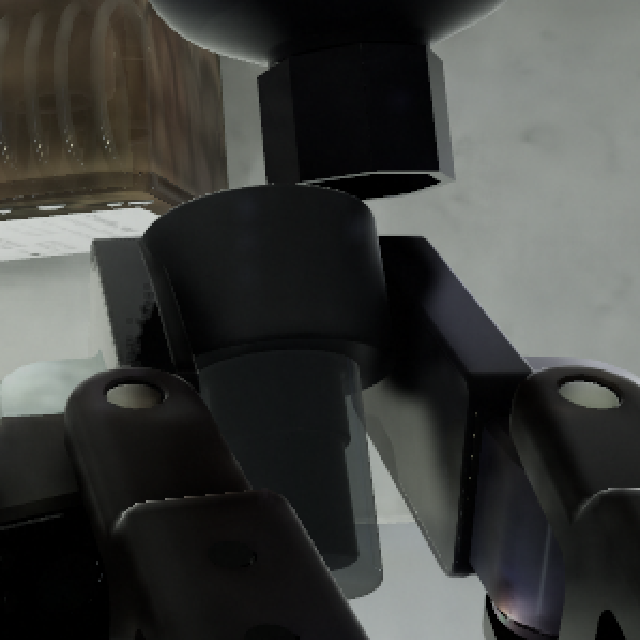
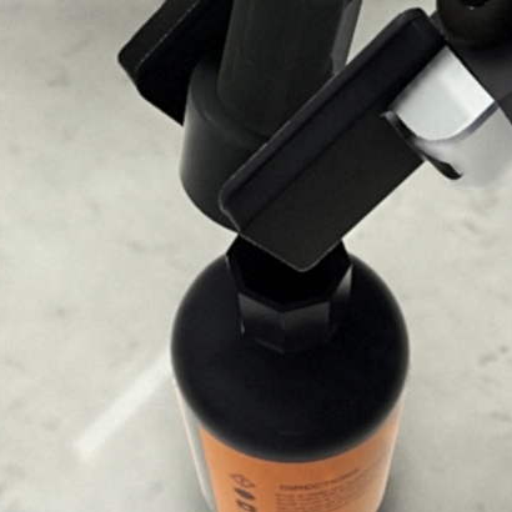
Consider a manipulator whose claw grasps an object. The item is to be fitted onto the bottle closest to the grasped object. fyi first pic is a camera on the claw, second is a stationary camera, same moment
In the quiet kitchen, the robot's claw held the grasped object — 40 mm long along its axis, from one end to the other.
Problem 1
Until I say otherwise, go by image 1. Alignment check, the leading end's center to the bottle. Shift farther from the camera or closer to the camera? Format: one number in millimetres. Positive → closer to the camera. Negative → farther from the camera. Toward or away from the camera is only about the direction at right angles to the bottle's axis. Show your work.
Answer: Image 1: leading end at (255, 231), bottle at (359, 188)
Image 2: leading end at (256, 182), bottle at (288, 257)
Let g be the gap along the axis, d the offset away from image 1's camera, and s the offset to the right in image 1
s ≈ -11.8 mm
In image 1 it looks 3.7 mm out along the axis: 0.99 g + 0.16 d + 0.01 s = 3.7
In image 2 it looks -4.8 mm across the axis (right is positive): -0.73 d + 0.68 s = -4.8
Solving: g = 4.6 mm, d = -4.4 mm
Answer: -4.4
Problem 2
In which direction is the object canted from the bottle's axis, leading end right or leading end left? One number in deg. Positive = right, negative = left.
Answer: -3
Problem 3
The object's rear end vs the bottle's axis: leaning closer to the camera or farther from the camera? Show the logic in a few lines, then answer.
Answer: If it were straight, the object would be seen about 82° from end-on
It's seen about 66° from end-on
Its rear end leans 82 - 66 = 16° closer to the camera, so its leading end points farther from the camera
Answer: Closer
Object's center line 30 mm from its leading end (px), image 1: (288, 495)
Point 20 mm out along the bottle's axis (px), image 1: (376, 364)
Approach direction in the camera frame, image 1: [-0.06, -0.99, 0.15]
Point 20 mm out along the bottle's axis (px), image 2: (285, 180)
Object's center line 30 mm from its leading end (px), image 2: (293, 22)
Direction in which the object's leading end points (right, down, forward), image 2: [-0.26, 0.49, 0.83]
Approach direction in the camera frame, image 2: [-0.05, 0.35, 0.93]
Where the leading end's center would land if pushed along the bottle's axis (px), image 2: (258, 199)
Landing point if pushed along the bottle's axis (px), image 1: (252, 192)
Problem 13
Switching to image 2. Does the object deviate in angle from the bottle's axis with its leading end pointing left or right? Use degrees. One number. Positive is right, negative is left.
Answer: -13
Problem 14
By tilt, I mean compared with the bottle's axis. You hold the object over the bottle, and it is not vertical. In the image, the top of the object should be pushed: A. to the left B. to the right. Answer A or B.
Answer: A
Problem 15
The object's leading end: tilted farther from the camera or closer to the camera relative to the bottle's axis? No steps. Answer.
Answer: Closer
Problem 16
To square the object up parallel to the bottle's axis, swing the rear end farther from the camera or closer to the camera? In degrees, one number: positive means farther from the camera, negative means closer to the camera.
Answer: -9
